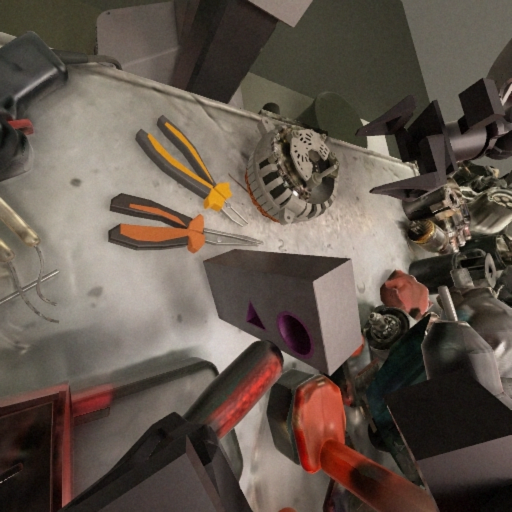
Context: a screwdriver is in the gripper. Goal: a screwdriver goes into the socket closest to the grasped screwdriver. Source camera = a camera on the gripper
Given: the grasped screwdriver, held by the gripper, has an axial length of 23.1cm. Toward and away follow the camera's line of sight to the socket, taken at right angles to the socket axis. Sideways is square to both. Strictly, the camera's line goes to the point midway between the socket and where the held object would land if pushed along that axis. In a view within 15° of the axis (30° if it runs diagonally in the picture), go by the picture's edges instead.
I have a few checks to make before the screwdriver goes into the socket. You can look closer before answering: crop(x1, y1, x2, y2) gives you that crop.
crop(160, 230, 350, 420)
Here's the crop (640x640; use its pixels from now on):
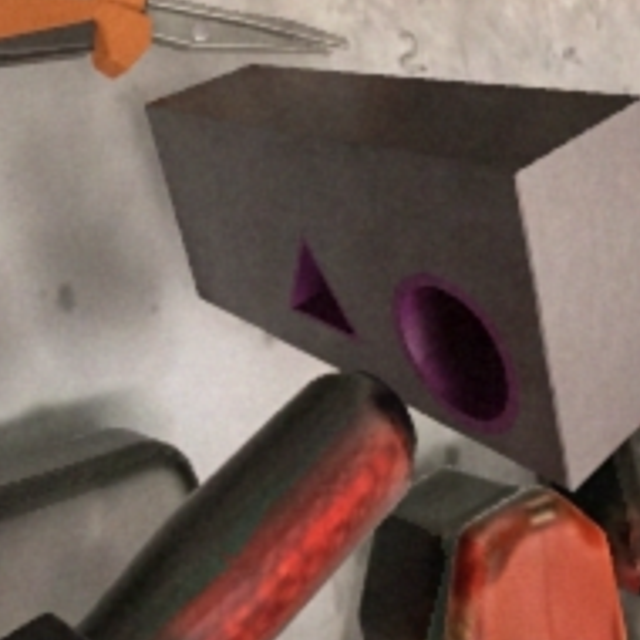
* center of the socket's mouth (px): (452, 353)
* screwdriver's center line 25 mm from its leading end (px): (306, 492)
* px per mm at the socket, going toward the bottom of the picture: 4.6
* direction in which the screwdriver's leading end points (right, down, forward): [0.64, -0.43, 0.64]
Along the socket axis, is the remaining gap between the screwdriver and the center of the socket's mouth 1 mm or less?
no
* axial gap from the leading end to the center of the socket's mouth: 21.7 mm
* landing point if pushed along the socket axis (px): (448, 359)
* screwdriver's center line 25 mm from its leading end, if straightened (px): (291, 474)
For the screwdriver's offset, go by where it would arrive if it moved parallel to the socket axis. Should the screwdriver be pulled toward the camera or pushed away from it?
pulled
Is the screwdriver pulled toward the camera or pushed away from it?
pushed
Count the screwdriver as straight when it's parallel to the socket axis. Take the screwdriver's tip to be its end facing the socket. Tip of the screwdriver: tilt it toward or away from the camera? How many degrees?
Toward, 2.3°
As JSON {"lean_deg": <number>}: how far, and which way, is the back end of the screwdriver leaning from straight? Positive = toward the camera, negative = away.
{"lean_deg": 2.3}
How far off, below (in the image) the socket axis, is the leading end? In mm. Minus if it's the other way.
0.5
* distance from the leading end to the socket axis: 3.0 mm
